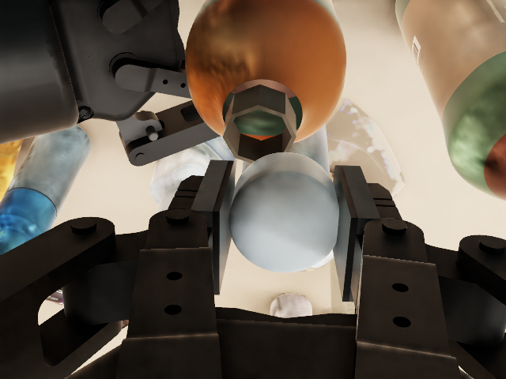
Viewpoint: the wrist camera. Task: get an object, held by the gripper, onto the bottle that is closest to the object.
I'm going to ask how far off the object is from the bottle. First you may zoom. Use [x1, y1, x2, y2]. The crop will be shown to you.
[140, 50, 390, 300]
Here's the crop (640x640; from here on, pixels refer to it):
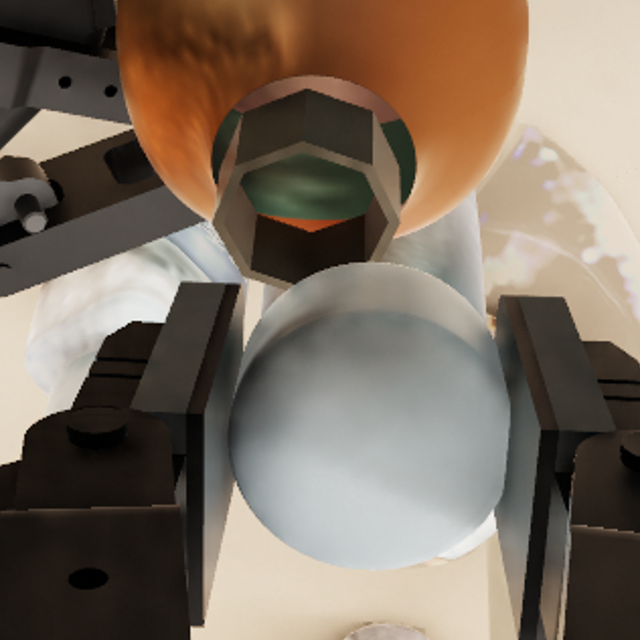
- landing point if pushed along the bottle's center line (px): [371, 231]
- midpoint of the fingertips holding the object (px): [366, 392]
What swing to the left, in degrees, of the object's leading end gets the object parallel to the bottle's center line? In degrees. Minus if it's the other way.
0
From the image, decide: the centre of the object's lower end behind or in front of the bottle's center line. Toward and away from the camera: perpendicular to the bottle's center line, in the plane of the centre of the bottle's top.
behind
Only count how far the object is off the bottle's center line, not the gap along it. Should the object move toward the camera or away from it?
toward
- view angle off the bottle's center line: 34°
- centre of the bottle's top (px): [305, 223]
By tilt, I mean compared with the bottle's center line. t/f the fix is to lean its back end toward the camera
false
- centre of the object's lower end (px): [370, 383]
